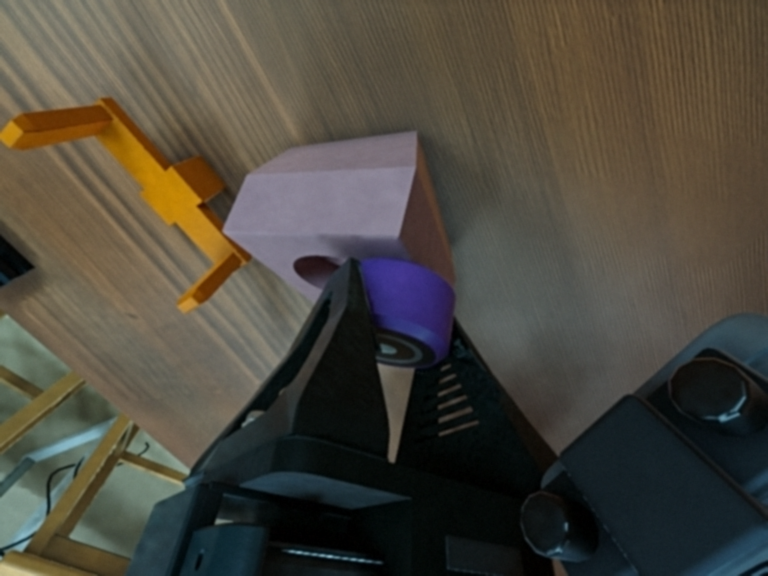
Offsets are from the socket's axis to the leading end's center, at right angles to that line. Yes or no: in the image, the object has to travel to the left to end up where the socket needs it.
Yes
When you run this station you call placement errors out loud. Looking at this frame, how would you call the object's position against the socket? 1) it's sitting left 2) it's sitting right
2
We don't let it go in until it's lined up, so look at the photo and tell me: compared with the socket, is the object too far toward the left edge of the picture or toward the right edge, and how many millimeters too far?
Toward the right edge, 22.7 mm
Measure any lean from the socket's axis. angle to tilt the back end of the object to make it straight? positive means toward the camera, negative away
-7°
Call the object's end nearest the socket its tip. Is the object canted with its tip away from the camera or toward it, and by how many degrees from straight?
Tip away from the camera, 7°
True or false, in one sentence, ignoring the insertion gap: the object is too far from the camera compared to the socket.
False, it is not too far from the camera.
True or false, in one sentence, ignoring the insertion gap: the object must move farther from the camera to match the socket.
True, it must move farther from the camera.
